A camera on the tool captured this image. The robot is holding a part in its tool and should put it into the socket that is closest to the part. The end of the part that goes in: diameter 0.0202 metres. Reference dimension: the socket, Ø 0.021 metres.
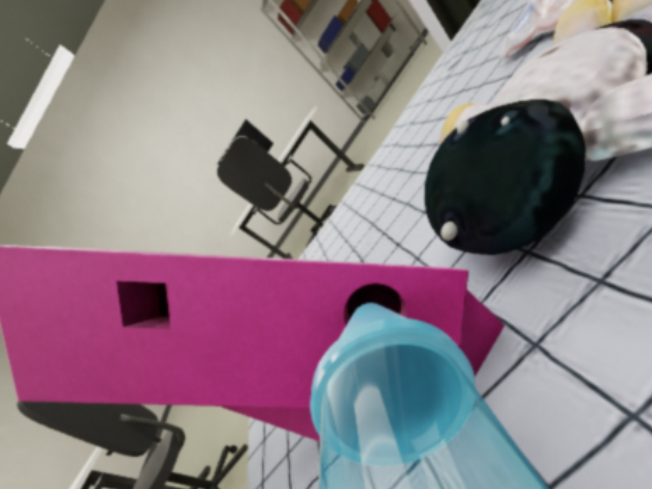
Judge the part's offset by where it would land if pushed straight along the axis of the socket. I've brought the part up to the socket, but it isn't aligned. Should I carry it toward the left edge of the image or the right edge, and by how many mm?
The right edge, 1.9 mm
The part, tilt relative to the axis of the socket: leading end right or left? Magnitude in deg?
Left, 6 deg
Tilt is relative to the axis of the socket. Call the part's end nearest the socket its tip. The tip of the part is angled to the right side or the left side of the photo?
It is angled to the left side.
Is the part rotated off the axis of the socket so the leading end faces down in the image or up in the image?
Up
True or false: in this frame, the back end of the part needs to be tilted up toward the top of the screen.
True
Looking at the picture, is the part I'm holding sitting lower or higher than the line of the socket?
lower
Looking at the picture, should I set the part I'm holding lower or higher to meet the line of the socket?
higher
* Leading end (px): (370, 318)
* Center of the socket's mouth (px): (375, 315)
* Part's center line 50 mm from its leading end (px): (400, 419)
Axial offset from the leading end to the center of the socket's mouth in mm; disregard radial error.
Unclear from nearly end-on: roughly 0 to 8 mm. A side view would settle it.
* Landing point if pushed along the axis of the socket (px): (369, 317)
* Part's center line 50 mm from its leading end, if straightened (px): (372, 373)
